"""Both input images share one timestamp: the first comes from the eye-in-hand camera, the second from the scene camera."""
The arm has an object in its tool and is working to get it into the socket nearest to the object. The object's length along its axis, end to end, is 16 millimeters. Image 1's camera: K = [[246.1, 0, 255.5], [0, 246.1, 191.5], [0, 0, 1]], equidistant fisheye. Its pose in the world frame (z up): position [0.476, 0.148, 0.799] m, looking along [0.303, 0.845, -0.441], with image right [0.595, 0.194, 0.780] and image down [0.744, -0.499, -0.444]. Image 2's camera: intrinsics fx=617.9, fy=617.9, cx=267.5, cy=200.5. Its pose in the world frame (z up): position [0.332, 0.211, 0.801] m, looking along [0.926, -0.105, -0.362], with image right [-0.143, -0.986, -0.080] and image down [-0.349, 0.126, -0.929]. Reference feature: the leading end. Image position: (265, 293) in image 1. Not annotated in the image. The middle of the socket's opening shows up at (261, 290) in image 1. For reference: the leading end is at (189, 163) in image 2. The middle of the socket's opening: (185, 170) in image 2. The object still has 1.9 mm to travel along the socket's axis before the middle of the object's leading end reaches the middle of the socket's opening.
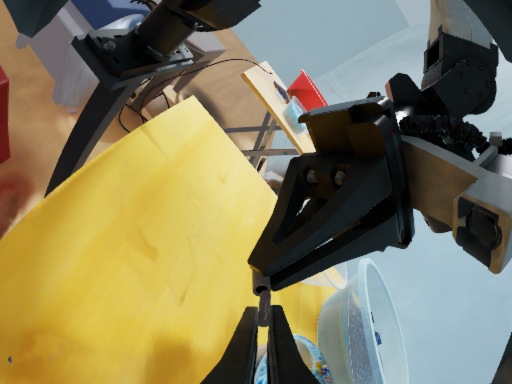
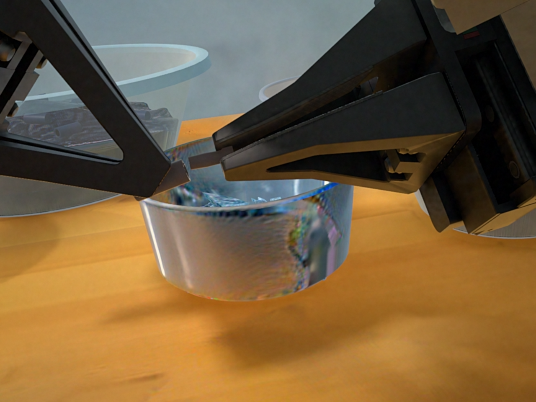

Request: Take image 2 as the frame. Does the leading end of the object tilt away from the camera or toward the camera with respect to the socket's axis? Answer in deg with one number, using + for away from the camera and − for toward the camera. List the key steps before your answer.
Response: If it were straight, the object would be seen about 85° from end-on
It's seen about 90° from end-on
Its rear end leans 90 - 85 = 5° away from the camera, so its leading end points toward the camera
So: -5
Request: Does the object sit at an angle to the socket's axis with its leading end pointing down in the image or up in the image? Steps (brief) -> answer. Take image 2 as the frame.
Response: Leading end at (189, 163)
10 mm back along its center line: (216, 157)
If it were straight, that would be at (215, 153)
The difference has a component of 4.2 px down in the image
At about 2.83 px/mm, that's 4.2 / 2.83 = 1.5 mm
Its rear end leans asin(1.5 / 10) = 9° that way, so its leading end points up in the image
So: Up
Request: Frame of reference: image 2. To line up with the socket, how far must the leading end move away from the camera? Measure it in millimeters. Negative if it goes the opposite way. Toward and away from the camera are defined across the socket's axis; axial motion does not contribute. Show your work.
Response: Image 2: leading end at (189, 163), socket at (185, 170)
Image 1: leading end at (265, 293), socket at (261, 290)
Let g be the gap along the axis, d the offset away from image 2's camera, and s the offset downward in image 2
s ≈ -1.7 mm
In image 2 it looks 2.0 mm out along the axis: 1.0 g + 0.1 d = 2.0
In image 1 it looks 1.4 mm out along the axis: 0.7 g + 0.68 d + 0.21 s = 1.4
Solving: g = 1.9 mm, d = 0.6 mm
So: -0.6
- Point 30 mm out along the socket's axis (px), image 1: (264, 345)
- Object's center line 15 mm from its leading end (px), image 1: (263, 321)
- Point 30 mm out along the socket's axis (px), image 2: (265, 139)
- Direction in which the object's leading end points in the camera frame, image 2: [-0.97, 0.22, -0.11]
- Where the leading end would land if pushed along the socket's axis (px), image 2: (184, 165)
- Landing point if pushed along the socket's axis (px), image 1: (265, 290)
